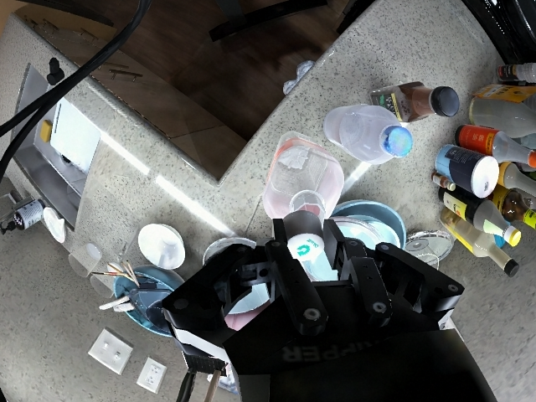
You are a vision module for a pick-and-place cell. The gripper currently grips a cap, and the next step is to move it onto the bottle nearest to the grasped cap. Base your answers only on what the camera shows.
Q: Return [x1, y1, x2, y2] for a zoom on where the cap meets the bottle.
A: [250, 160, 350, 260]
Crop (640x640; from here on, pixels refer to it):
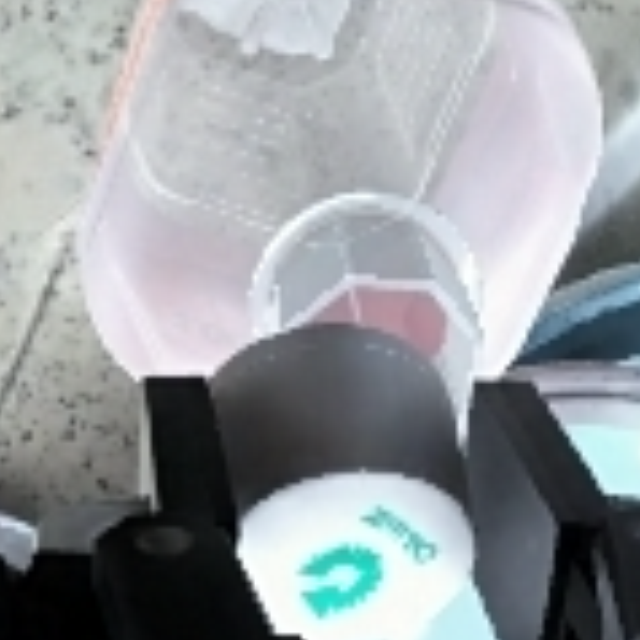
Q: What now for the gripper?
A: Tilt the cap's rear end 14.8 degrees toward the camera, pivoting on its leading end. Shift the cap 8.3 mm right and 2.4 mm toward the camera. Then slide it straight on.
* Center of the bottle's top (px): [378, 374]
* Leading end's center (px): [319, 427]
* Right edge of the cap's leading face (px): [452, 402]
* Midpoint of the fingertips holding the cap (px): [331, 453]
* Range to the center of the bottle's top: 18.6 cm
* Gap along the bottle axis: 6.6 mm
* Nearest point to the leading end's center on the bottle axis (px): [384, 398]
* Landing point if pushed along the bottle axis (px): [316, 402]
